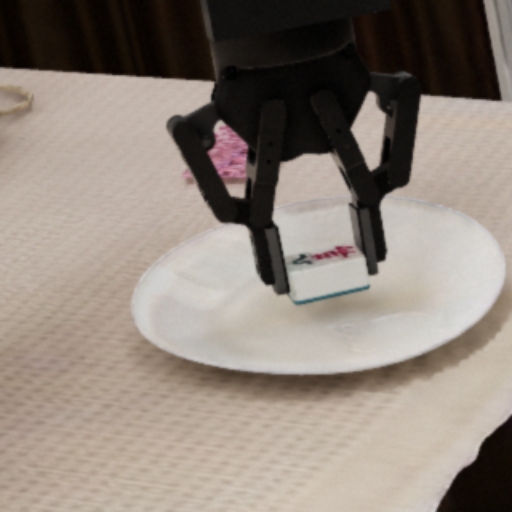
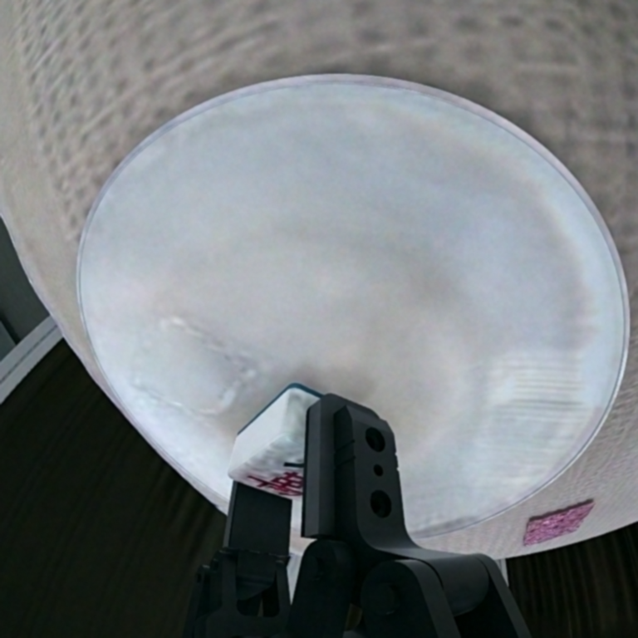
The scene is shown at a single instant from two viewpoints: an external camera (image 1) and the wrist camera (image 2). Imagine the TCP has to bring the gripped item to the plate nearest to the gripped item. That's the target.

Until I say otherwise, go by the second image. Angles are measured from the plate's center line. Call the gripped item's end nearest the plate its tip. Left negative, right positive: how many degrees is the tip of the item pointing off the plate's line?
-7.2°

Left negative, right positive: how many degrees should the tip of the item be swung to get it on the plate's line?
7.2°

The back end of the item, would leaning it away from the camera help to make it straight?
No

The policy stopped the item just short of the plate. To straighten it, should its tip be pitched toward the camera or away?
Its tip should be pitched away from the camera.

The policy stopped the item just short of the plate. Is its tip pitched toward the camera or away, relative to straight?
Its tip is pitched toward the camera.

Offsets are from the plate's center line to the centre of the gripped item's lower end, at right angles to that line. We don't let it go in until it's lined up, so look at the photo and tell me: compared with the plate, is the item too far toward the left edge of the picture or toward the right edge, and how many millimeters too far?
Toward the left edge, 1 mm

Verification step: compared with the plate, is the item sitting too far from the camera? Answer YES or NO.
YES
